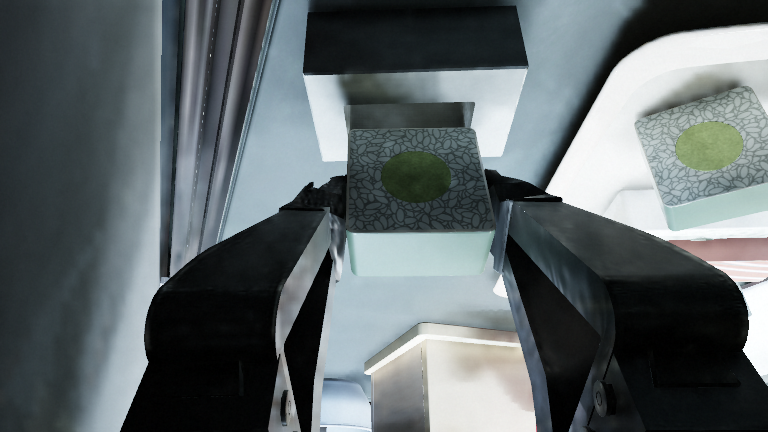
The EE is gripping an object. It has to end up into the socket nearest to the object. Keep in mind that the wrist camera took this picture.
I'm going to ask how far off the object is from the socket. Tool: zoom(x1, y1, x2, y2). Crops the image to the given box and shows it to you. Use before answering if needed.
zoom(260, 40, 560, 340)
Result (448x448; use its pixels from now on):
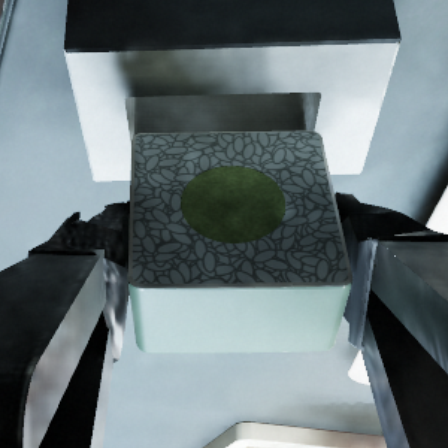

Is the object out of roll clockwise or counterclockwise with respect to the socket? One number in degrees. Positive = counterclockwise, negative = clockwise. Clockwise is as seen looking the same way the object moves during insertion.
-1

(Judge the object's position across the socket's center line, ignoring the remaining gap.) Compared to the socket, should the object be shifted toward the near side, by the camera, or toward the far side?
Toward the near side, 1.7 mm.

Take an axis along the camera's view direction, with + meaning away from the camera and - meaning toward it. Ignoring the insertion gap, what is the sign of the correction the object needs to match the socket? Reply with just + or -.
-

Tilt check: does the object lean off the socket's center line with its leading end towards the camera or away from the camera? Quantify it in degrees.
7° away

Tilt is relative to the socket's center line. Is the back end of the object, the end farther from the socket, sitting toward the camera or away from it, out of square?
Toward the camera

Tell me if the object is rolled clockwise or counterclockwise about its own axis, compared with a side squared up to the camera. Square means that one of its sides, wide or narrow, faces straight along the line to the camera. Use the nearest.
clockwise
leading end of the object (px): (225, 166)
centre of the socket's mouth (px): (221, 131)
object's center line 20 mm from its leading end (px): (229, 244)
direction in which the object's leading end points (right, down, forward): [-0.01, -0.80, 0.60]
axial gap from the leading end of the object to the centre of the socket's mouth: 7.6 mm
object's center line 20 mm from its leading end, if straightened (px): (229, 251)
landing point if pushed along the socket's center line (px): (223, 136)
